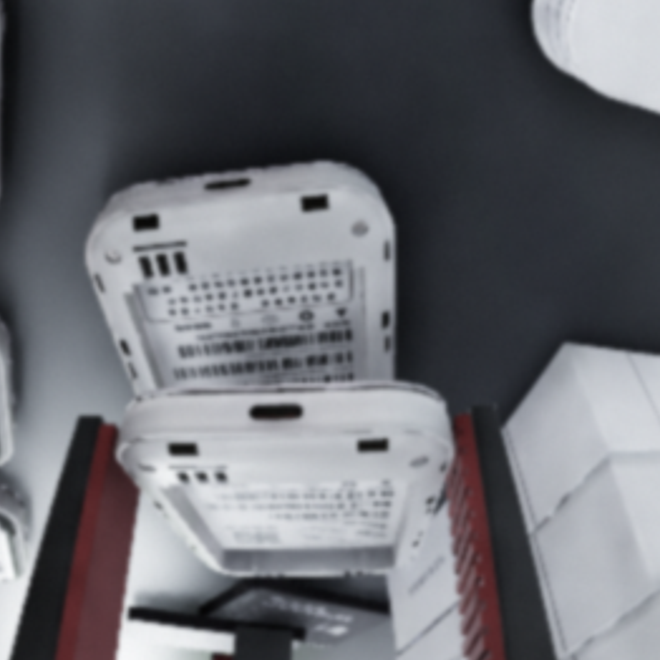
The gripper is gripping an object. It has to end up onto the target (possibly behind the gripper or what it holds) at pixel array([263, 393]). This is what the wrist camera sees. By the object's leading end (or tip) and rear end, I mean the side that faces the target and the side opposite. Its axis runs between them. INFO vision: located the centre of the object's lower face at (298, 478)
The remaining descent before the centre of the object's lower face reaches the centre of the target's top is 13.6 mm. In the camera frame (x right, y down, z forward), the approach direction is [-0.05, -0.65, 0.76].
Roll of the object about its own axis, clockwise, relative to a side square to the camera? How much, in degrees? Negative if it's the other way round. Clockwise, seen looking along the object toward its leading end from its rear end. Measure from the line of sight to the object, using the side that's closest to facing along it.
-4
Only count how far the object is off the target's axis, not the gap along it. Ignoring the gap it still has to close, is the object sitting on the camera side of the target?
No
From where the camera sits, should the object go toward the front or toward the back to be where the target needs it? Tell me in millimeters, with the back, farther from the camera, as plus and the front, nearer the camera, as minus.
-16.8 mm
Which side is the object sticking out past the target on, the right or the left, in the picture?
right
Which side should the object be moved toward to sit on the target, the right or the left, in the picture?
left
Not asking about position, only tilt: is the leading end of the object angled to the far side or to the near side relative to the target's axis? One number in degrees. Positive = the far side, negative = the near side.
-13
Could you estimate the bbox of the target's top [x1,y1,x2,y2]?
[83, 199, 383, 511]
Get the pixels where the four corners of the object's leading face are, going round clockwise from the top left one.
(116, 379), (446, 369), (405, 531), (216, 535)
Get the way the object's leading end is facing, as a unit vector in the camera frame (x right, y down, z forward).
[0.00, -0.80, 0.60]
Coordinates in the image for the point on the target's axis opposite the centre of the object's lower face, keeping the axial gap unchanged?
(265, 440)
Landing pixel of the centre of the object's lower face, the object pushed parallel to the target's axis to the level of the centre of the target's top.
(295, 434)
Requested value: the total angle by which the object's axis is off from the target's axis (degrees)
13
